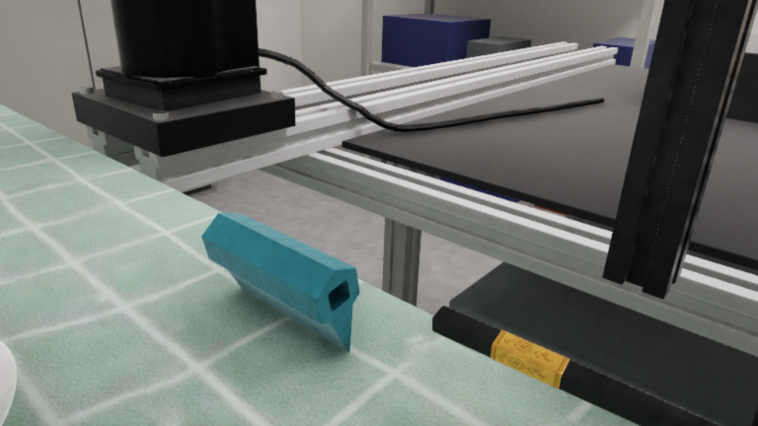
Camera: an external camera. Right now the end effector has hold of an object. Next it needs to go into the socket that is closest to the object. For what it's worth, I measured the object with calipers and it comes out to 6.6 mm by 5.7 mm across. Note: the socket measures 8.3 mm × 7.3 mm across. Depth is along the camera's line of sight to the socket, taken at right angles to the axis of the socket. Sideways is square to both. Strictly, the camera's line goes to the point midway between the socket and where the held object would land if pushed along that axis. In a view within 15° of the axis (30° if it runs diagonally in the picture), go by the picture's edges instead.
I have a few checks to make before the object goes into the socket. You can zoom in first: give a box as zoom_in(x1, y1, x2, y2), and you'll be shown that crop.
zoom_in(310, 186, 550, 426)
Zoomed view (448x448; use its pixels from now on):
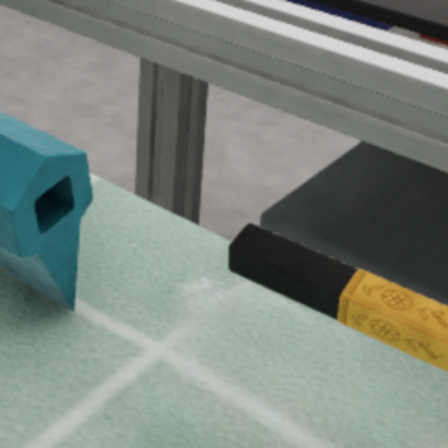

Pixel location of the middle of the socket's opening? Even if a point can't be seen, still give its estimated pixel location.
(54, 204)

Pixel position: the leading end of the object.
(236, 245)

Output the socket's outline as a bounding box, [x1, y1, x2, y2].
[33, 173, 75, 236]

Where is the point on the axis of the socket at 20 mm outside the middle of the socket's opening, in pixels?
(150, 255)

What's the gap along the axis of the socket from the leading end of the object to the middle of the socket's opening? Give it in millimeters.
29.1 mm

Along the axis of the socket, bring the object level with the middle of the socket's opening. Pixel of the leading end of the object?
(92, 175)

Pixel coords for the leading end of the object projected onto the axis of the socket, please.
(199, 280)

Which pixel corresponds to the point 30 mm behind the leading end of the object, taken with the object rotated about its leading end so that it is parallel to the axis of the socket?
(423, 336)

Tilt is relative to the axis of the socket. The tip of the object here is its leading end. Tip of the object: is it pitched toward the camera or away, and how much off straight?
Toward, 6°

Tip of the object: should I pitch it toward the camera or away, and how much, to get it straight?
Away, 6°

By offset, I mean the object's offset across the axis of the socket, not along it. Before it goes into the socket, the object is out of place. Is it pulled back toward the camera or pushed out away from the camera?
Pushed out

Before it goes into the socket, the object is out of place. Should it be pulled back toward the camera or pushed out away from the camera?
Pulled back

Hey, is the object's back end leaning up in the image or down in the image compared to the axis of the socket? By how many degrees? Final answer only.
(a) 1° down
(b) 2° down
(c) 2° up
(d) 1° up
c

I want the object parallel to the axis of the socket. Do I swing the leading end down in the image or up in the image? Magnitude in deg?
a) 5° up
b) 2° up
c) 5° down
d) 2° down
b

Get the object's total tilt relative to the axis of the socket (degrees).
6°
